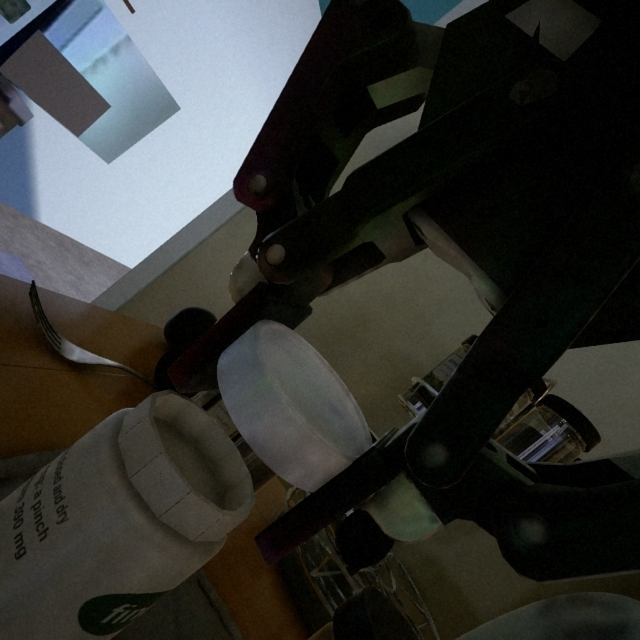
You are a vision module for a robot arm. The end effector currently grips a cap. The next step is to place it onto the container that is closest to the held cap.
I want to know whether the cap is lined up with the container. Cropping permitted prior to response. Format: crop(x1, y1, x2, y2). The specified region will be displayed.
crop(90, 260, 460, 630)
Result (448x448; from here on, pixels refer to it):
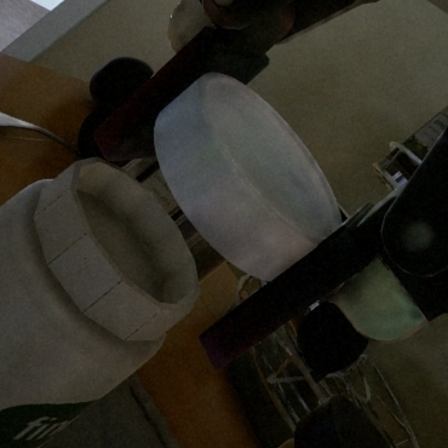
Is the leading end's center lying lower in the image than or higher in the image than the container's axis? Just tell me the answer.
Lower
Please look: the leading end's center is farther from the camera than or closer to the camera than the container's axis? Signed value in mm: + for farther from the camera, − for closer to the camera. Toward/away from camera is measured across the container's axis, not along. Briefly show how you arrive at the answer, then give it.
Leading end at (231,186), container at (140,229)
Gap along the axis ≈ 18.3 mm
Pushed straight on, it lands at (161,243)
Its miss has a component of 8.4 px farther from the camera
Scale that way ≈ 2.04 px/mm
Offset = 8.4 / 2.04 = 4.1 mm
=> 4.1
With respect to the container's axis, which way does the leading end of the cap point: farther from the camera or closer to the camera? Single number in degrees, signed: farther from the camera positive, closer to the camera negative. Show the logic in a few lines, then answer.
Leading end at (231,186)
10 mm back along its center line: (267,156)
If it were straight, that would be at (269,154)
The difference has a component of 1.3 px closer to the camera
At about 0.57 px/mm, that's 1.3 / 0.57 = 2.3 mm
Its rear end leans asin(2.3 / 10) = 13° that way, so its leading end points farther from the camera
=> 13
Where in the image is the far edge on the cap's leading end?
(259,161)
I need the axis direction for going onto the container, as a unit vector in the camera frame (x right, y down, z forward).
[-0.78, 0.63, -0.01]
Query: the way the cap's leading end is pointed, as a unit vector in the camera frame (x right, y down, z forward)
[-0.74, 0.64, 0.22]
